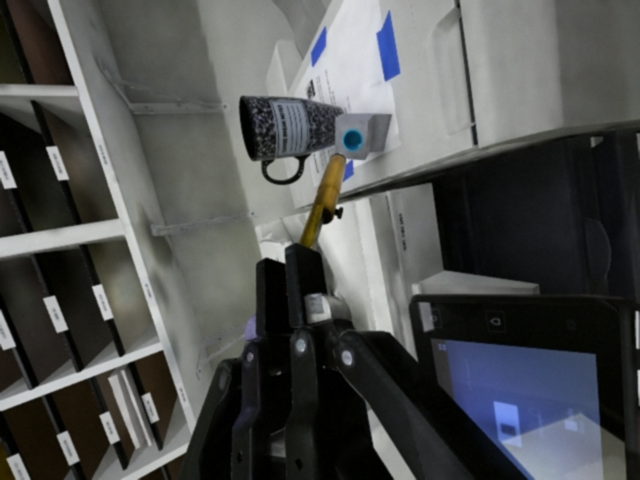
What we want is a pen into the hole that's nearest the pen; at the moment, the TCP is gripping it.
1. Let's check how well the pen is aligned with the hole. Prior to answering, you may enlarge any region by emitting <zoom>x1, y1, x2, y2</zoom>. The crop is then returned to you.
<zoom>300, 100, 400, 200</zoom>
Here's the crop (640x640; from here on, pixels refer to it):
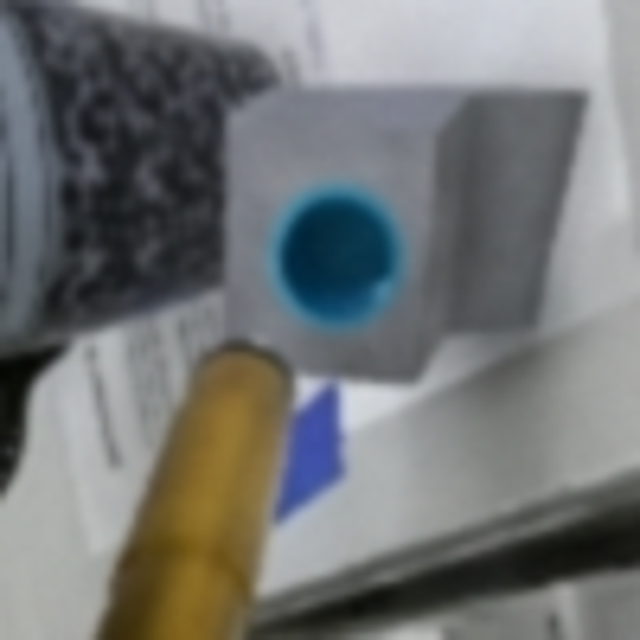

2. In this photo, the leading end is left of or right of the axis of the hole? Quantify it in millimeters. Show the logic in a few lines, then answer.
Leading end at (254, 351), hole at (336, 259)
Gap along the axis ≈ 26.8 mm
Pushed straight in, it lands at (294, 305)
Its miss has a component of 37.5 px left
Scale that way ≈ 5.12 px/mm
Offset = 37.5 / 5.12 = 7.3 mm
=> Left, 7.3 mm

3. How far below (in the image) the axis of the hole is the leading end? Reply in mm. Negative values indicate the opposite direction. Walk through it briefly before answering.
Leading end at (254, 351), hole at (336, 259)
Gap along the axis ≈ 26.8 mm
Pushed straight in, it lands at (294, 305)
Its miss has a component of 50.8 px down in the image
Scale that way ≈ 5.5 px/mm
Offset = 50.8 / 5.5 = 9.2 mm
=> 9.2

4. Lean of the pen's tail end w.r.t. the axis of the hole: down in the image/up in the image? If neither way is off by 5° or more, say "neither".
neither

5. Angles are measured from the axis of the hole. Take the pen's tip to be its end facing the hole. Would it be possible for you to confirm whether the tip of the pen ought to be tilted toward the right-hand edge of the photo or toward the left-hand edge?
It ought to be tilted toward the right-hand edge.

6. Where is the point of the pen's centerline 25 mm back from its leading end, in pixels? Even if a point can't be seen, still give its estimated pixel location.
(238, 406)

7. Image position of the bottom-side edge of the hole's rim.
(330, 318)

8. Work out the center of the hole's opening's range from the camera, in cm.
28.9 cm

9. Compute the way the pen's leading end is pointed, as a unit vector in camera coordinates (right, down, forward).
[0.18, -0.66, 0.73]

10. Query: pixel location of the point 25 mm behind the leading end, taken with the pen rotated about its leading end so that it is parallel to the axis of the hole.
(211, 400)
